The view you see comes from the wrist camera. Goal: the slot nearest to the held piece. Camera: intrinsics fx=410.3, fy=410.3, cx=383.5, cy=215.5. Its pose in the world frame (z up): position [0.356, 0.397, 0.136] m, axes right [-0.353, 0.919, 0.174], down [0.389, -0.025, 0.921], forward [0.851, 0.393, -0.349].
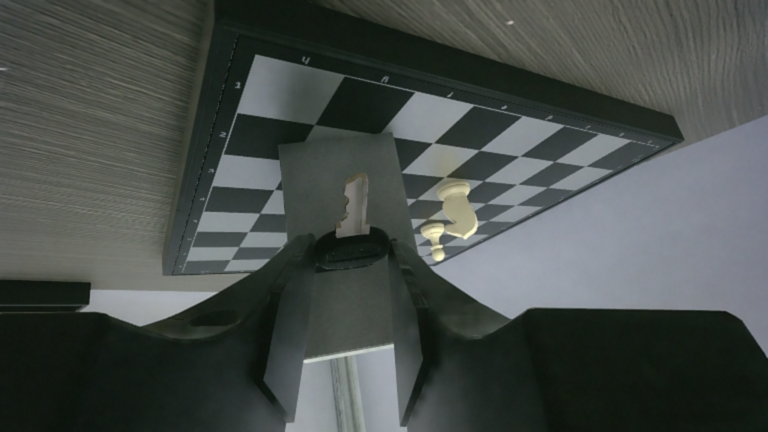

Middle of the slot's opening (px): (342, 257)
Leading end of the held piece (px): (352, 262)
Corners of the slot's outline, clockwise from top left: (305, 251), (374, 241), (378, 263), (307, 274)
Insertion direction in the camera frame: [-0.07, 0.36, 0.93]
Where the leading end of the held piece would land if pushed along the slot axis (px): (352, 277)
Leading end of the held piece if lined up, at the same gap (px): (340, 239)

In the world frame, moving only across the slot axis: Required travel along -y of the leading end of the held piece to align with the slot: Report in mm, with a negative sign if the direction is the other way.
3.1

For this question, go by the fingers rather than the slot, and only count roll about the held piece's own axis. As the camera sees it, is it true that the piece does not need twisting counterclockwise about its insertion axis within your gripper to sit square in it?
Yes

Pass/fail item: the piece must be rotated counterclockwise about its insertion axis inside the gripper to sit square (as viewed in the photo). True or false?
False

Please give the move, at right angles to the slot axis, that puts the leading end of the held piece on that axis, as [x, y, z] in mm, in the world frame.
[0.9, -3.1, -9.9]

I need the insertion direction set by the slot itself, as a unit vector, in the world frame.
[0.96, 0.29, 0.00]

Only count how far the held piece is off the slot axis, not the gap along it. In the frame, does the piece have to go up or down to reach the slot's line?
It has to go up in the frame.

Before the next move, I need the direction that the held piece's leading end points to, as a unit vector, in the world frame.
[0.96, 0.27, 0.07]

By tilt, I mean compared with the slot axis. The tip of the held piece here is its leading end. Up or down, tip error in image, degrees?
Down 4°

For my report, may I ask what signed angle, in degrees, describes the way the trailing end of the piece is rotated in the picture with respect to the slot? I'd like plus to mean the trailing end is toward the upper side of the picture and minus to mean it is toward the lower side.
+4°

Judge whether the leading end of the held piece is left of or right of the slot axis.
Right
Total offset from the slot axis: 10.4 mm
